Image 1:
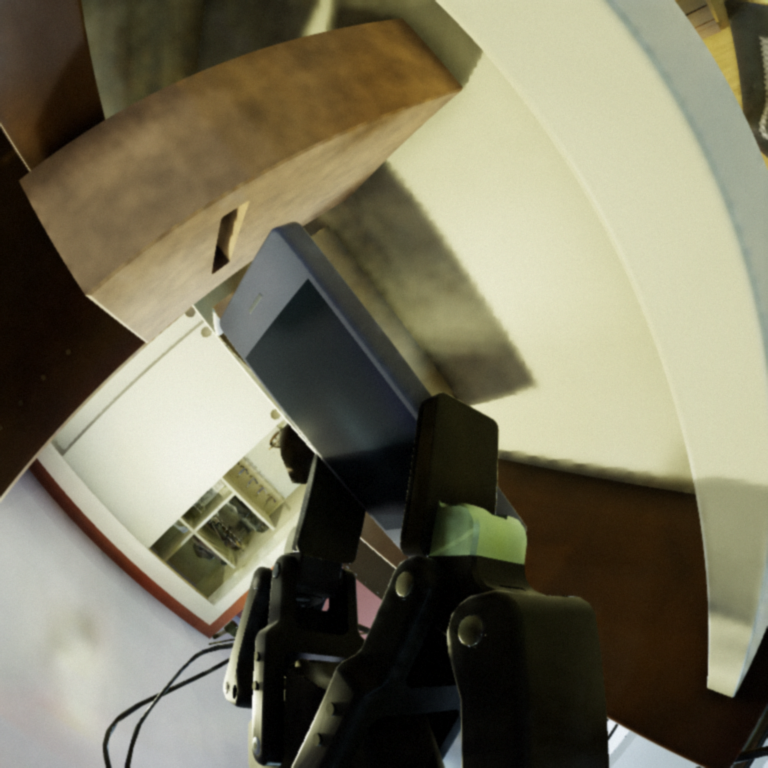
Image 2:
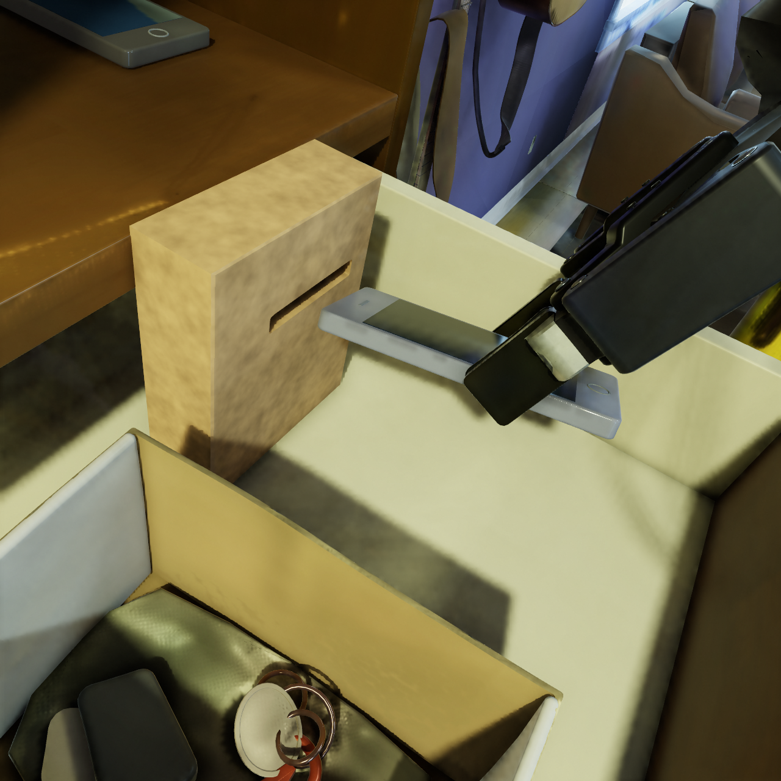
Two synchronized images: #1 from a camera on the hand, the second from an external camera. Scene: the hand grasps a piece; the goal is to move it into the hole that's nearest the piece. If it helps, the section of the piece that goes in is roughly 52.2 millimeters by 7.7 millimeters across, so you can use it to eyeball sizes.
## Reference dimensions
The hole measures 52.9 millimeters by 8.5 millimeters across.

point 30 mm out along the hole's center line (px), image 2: x=376, y=330
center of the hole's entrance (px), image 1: x=226, y=244
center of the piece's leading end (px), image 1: x=248, y=275
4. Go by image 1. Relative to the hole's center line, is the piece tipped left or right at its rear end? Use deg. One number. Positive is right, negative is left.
-1
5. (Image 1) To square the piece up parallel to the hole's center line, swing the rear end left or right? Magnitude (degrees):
1 deg right
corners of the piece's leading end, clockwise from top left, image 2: x=318, y=307, x=365, y=285, x=361, y=302, x=313, y=326
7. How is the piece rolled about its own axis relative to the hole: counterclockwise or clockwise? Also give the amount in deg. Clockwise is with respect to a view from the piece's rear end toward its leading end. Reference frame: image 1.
22 deg clockwise
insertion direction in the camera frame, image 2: [-0.83, -0.49, 0.26]
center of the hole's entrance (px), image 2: x=312, y=294
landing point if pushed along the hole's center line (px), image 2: x=316, y=290
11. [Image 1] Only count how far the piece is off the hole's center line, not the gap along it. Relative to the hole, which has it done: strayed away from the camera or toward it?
toward
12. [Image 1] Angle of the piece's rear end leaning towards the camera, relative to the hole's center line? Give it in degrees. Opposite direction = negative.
10
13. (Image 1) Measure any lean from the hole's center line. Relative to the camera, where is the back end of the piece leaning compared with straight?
Toward the camera
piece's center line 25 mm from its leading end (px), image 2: x=401, y=326
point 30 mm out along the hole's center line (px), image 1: x=285, y=321
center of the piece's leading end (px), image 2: x=341, y=304
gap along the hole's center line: 12.3 mm
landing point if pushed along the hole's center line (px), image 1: x=224, y=243
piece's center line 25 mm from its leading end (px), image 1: x=298, y=342
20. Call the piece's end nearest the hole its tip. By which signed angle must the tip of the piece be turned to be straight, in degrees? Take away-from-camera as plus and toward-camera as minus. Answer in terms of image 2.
+5°
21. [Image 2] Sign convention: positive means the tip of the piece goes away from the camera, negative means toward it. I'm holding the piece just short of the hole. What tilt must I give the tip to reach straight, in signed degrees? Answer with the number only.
5
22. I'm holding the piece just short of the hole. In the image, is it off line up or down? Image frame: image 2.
up
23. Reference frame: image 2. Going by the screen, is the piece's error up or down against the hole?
The error is up on the screen.
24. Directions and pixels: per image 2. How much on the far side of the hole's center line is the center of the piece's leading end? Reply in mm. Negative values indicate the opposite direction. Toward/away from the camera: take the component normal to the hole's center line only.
1.0
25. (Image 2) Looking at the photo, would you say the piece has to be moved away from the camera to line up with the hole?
No
